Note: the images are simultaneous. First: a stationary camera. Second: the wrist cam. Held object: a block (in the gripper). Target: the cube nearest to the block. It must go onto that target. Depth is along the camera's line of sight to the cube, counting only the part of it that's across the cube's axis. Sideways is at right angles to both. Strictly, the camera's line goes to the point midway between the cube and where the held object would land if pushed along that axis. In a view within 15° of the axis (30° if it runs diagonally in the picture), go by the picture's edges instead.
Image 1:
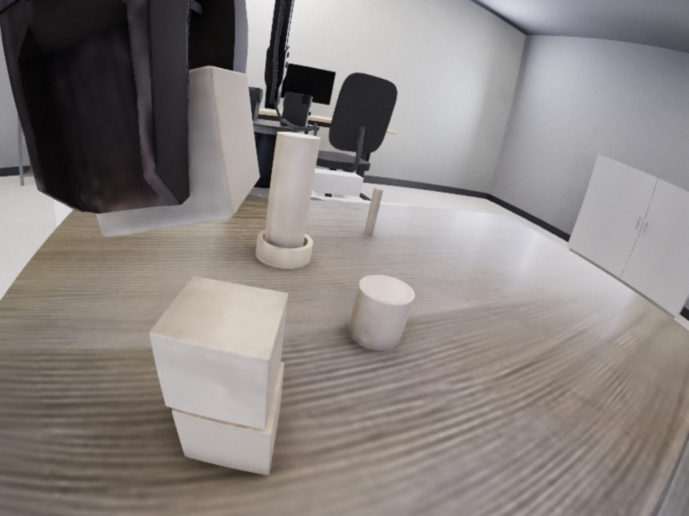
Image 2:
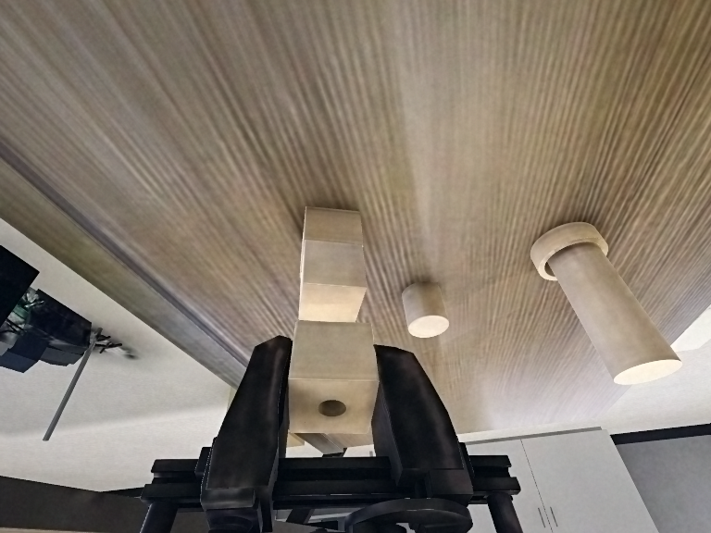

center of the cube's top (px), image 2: (331, 305)
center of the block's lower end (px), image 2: (331, 347)
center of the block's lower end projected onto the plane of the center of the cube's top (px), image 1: (188, 306)
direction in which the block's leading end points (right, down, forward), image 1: [0.08, 0.88, 0.47]
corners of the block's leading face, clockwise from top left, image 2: (295, 318), (372, 321), (362, 373), (294, 371)
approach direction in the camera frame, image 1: [-0.19, 0.89, 0.42]
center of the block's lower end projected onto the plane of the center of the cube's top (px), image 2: (330, 293)
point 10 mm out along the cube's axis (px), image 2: (331, 323)
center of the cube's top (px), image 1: (224, 310)
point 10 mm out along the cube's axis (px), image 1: (224, 277)
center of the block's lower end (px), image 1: (186, 205)
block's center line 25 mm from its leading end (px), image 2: (331, 402)

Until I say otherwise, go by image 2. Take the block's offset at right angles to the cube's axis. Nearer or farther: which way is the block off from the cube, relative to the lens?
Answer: Nearer

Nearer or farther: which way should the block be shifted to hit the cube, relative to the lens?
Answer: Farther

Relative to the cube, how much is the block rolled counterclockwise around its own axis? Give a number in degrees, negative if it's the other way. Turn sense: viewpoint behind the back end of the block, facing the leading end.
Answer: 4

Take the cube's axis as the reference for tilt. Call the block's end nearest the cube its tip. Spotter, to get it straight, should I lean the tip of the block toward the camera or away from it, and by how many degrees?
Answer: Toward the camera, 15°
